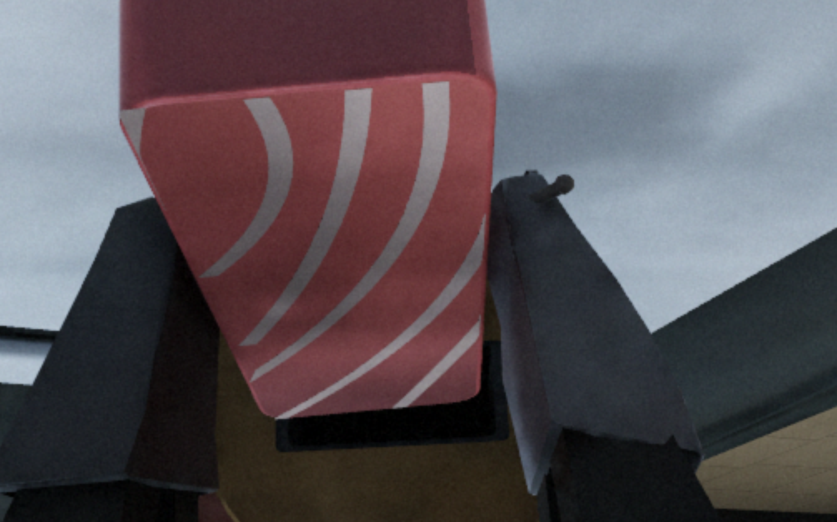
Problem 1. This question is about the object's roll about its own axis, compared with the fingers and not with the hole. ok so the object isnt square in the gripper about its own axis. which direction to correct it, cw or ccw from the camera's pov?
cw
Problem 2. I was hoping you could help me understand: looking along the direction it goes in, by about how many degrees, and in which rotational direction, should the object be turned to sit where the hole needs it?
3° clockwise
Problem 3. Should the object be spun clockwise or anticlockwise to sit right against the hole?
clockwise
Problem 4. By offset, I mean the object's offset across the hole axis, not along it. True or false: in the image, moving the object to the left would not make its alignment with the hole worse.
False
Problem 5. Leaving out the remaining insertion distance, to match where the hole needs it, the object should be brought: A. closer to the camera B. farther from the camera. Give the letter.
B
